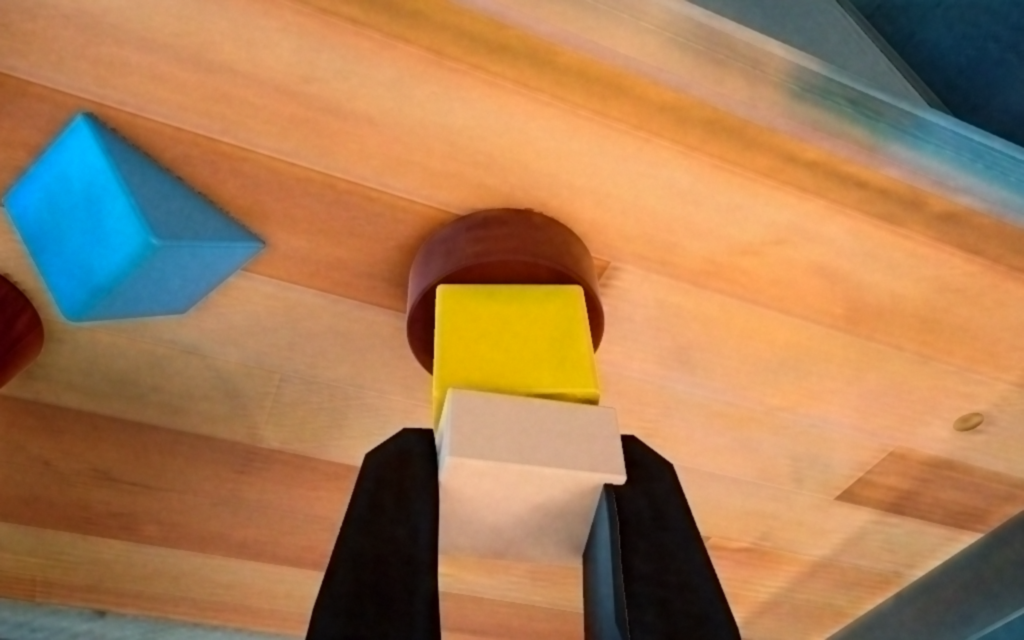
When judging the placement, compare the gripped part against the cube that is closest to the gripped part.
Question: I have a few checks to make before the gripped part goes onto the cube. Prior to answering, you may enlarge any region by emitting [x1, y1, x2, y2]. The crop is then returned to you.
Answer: [400, 300, 690, 590]
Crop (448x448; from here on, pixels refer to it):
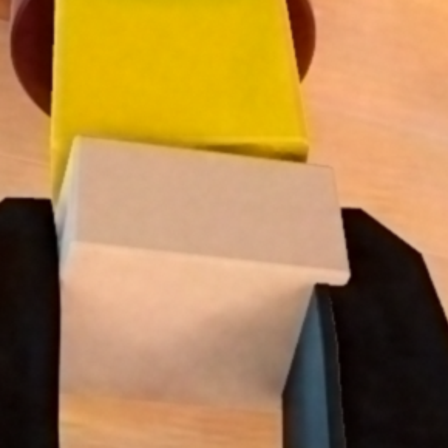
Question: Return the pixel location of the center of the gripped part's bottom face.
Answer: (178, 227)
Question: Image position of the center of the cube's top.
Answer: (175, 225)
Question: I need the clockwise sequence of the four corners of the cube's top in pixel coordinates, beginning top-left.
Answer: (48, 144), (313, 143), (284, 294), (53, 297)
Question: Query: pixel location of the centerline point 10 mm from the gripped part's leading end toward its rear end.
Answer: (180, 303)
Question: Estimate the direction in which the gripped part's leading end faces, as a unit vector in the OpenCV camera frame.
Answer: [-0.02, -0.70, 0.71]
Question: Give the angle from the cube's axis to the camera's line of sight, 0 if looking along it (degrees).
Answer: 52.8°
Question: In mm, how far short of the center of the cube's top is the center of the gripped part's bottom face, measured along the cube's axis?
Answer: 1.8 mm
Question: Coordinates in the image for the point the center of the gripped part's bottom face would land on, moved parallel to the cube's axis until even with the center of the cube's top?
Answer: (177, 214)
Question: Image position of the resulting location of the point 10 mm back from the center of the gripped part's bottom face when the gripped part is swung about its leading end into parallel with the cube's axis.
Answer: (183, 302)
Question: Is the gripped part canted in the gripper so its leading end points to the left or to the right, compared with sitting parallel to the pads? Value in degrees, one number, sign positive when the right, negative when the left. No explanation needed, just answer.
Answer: 0.0
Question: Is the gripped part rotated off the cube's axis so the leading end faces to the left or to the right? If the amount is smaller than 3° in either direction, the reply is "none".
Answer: none
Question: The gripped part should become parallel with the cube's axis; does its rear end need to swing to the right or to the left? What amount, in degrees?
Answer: Right, 1.5°
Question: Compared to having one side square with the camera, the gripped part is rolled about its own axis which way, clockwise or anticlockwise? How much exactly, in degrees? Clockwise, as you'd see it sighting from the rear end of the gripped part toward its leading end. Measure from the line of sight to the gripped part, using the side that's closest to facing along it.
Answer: Clockwise, 13.7°
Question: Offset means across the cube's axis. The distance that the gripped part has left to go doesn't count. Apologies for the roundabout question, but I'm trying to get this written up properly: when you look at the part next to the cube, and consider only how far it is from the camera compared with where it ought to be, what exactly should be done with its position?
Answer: Move it farther from the camera
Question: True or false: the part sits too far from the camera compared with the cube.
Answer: False
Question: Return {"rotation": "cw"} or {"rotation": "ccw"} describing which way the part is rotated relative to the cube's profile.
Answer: {"rotation": "cw"}
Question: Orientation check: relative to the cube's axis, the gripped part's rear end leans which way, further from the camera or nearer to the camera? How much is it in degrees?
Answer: Further, 0.8°
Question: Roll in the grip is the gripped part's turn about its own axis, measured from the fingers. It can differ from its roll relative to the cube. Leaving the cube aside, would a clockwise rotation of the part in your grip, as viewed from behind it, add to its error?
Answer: Yes
